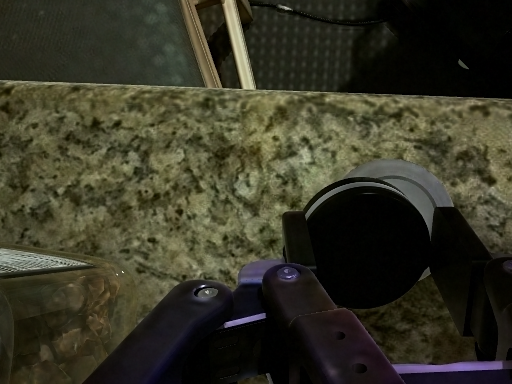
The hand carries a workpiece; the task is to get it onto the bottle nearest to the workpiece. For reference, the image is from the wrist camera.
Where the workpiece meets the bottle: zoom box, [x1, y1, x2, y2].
[230, 80, 510, 360]
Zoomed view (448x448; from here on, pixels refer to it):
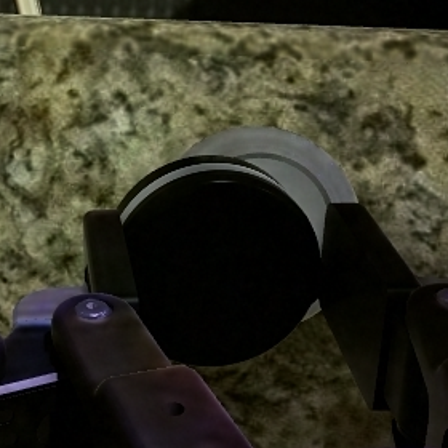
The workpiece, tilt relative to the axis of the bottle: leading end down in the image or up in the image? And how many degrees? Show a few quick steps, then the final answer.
Leading end at [202, 248]
10 mm back along its center line: [213, 269]
If it were straight, that would be at [202, 248]
The difference has a component of 20.6 px down in the image
At about 5.22 px/mm, that's 20.6 / 5.22 = 3.9 mm
Its back end leans asin(3.9 / 10) = 23° that way, so its leading end points up in the image
Final answer: up, 23°
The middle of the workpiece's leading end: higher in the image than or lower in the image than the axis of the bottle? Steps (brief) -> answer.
Leading end at [202, 248], bottle at [259, 224]
Gap along the axis ≈ 15.8 mm
Pushed straight on, it lands at [203, 248]
Its miss has a component of 24.0 px down in the image
Scale that way ≈ 4.56 px/mm
Offset = 24.0 / 4.56 = 5.3 mm
Final answer: lower
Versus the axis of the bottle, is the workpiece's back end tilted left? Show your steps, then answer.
Leading end at [202, 248]
10 mm back along its center line: [213, 269]
If it were straight, that would be at [202, 248]
The difference has a component of 10.4 px right
At about 5.28 px/mm, that's 10.4 / 5.28 = 2.0 mm
Its back end leans asin(2.0 / 10) = 12° that way, so its leading end points left
Final answer: no
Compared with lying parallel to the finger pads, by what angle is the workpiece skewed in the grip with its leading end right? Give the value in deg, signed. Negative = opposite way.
-1
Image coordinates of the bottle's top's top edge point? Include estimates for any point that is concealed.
[258, 152]
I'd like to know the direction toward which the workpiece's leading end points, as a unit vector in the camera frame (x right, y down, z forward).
[-0.03, -0.32, 0.95]
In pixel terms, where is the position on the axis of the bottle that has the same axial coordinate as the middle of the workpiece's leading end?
[264, 222]
